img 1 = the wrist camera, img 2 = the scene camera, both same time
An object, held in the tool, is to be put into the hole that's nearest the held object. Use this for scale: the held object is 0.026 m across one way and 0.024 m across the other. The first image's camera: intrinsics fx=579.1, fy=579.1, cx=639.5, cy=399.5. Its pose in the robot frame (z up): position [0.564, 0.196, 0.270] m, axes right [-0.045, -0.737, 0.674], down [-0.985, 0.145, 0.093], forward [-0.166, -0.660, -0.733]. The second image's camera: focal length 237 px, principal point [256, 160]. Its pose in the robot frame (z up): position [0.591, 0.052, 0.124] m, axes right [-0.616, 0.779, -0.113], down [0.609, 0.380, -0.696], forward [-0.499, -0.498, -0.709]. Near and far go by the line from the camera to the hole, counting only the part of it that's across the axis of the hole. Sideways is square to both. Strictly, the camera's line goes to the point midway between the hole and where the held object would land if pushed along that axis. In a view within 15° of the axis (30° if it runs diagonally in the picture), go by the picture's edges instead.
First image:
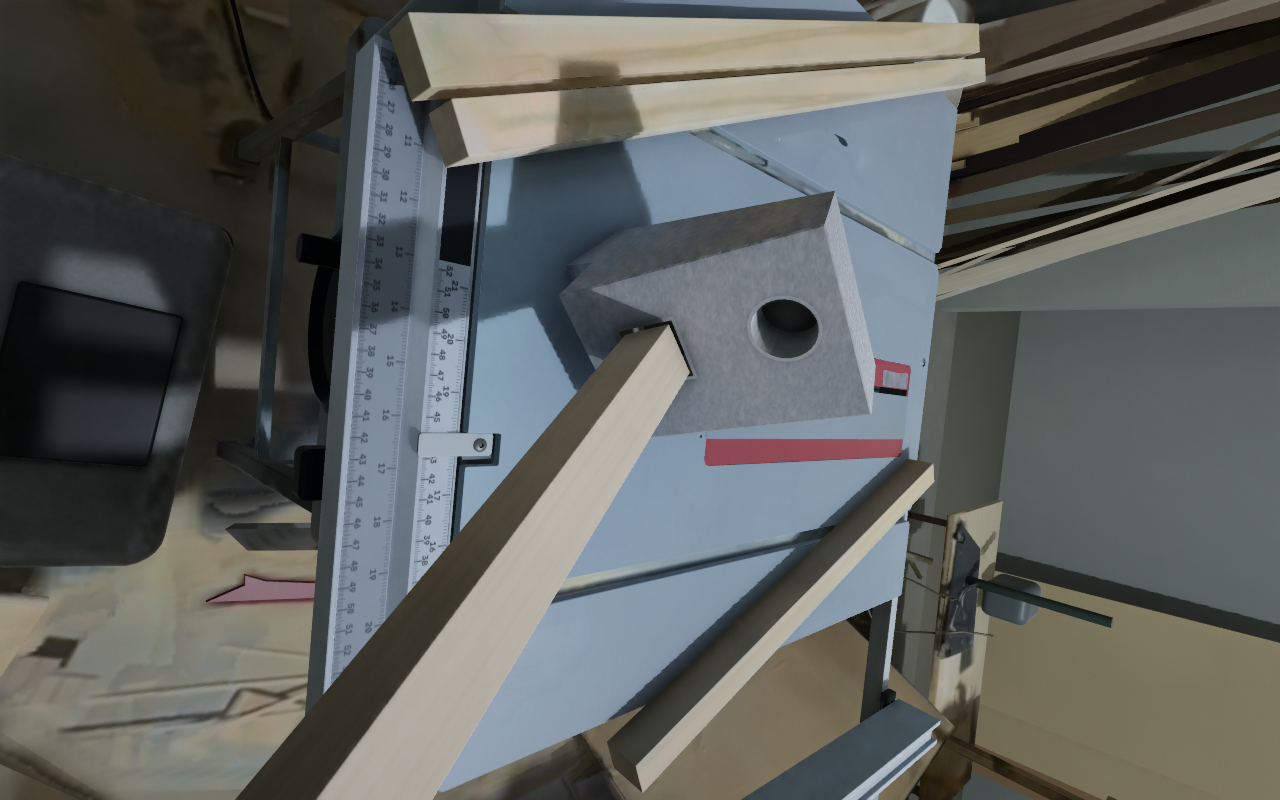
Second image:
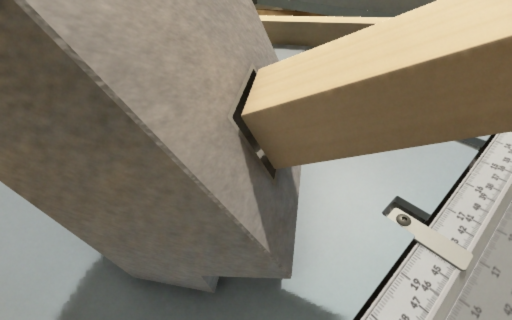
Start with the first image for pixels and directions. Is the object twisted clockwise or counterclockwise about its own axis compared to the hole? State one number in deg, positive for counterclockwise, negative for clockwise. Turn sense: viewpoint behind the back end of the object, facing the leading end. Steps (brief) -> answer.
Across its leading end, its midline runs from [646, 329] to [668, 376]
Matched to the hole, that would run from [647, 329] to [667, 376]
So it's rolled about 2° counterclockwise
So: 2
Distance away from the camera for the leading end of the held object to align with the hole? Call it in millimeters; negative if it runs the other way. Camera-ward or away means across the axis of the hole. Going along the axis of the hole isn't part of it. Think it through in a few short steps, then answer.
The first image: leading end at [657, 353], hole at [656, 353]
The second image: leading end at [266, 118], hole at [263, 122]
Let g be the gap along the axis, d the offset away from the first image's camera, and s the offset to the right in the first image
s ≈ 0.4 mm
In the first image it looks -0.4 mm out along the axis: 0.6 g + 0.8 d = -0.4
In the second image it looks 1.2 mm out along the axis: 0.92 g + 0.38 d + 0.12 s = 1.2
Solving: g = 2.1 mm, d = -2.1 mm
So: 2.1
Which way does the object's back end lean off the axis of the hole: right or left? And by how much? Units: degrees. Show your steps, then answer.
Leading end at [657, 353]
50 mm back along its center line: [613, 415]
If it were straight, that would be at [617, 417]
The difference has a component of 4.4 px left
At about 2.49 px/mm, that's 4.4 / 2.49 = 1.8 mm
Its back end leans asin(1.8 / 50) = 2° that way, so its leading end points right
So: 2 degrees left
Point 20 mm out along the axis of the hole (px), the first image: [641, 376]
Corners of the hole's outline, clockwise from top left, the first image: [618, 331], [671, 320], [693, 375], [642, 384]
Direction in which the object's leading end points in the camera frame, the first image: [0.38, -0.56, 0.74]
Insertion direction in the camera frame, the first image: [0.35, -0.57, 0.74]
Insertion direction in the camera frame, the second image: [-0.87, 0.20, 0.46]
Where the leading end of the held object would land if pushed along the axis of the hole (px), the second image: [260, 120]
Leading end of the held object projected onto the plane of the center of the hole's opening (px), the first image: [658, 351]
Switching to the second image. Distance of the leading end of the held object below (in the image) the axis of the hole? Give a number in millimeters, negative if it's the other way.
-1.0
